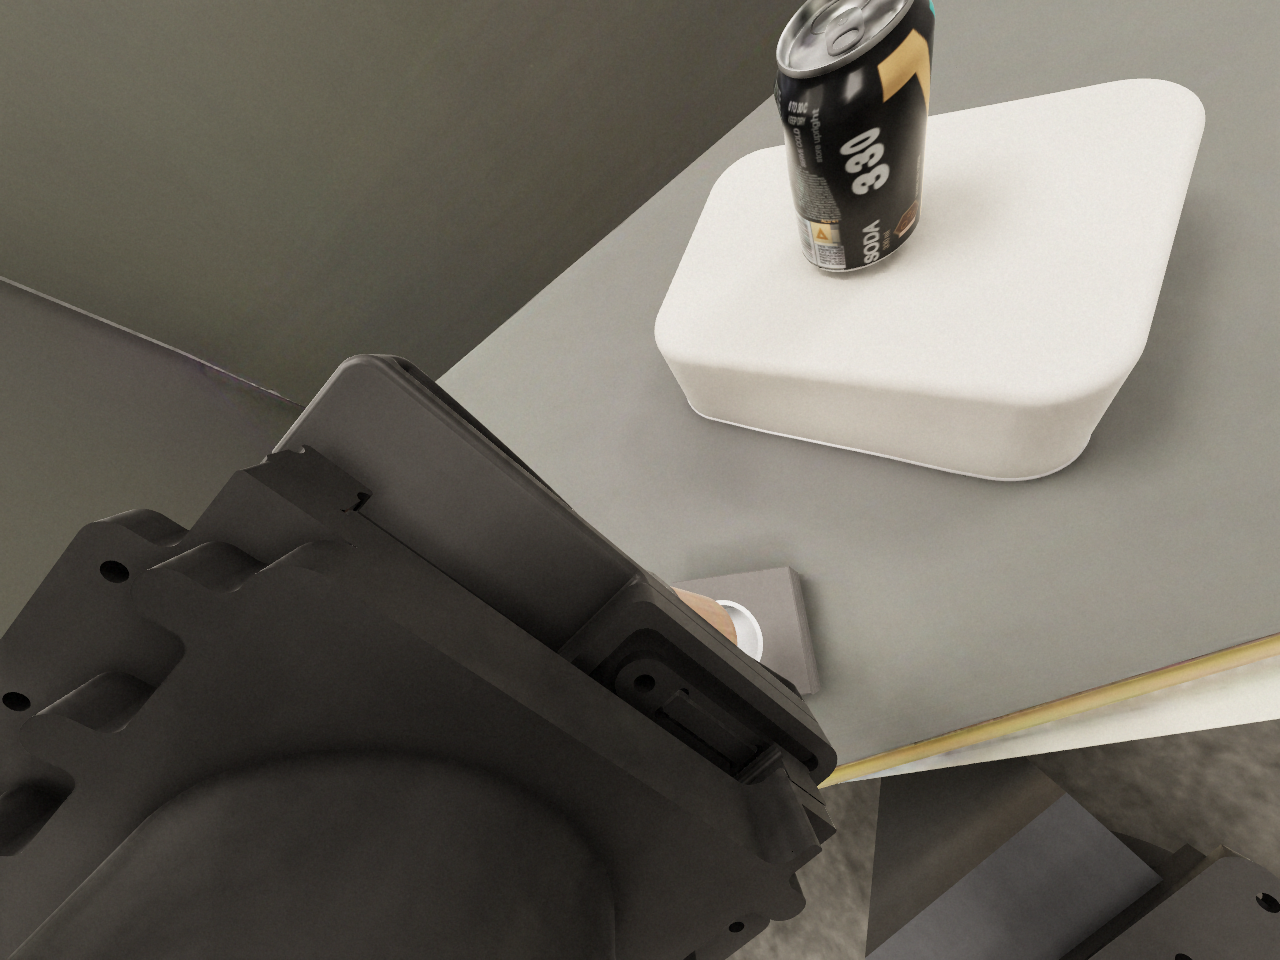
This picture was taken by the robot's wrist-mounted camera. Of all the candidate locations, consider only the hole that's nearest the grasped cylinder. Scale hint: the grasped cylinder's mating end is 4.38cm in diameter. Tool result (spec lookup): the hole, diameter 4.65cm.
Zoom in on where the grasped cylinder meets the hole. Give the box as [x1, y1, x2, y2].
[630, 510, 860, 740]
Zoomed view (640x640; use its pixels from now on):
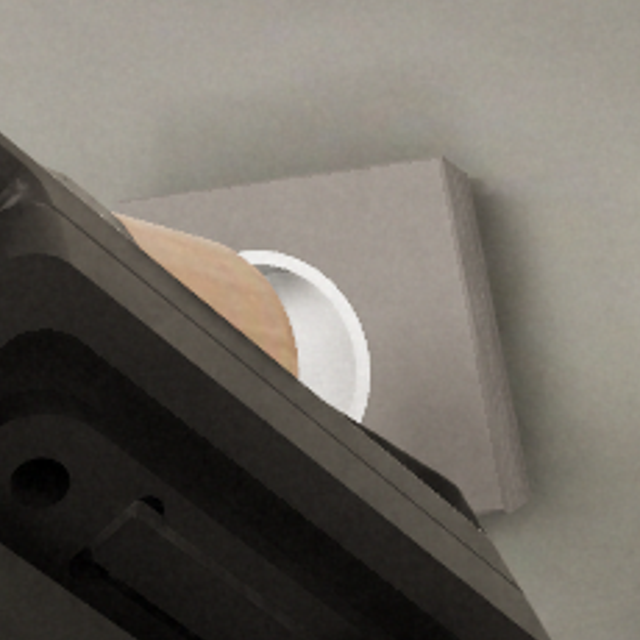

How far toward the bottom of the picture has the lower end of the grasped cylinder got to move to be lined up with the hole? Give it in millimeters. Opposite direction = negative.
-0.2

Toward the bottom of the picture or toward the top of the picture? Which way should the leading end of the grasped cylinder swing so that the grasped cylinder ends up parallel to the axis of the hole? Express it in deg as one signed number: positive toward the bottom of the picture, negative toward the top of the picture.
-0.9

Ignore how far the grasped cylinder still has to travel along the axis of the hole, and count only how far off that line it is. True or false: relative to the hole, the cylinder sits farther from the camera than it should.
False
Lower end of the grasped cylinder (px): (180, 362)
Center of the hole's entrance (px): (260, 362)
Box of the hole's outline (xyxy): [172, 263, 355, 467]
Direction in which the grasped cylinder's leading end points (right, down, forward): [0.50, 0.33, 0.80]
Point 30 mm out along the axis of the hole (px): (216, 361)
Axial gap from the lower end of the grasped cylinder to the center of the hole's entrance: 85.8 mm
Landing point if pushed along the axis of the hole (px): (318, 365)
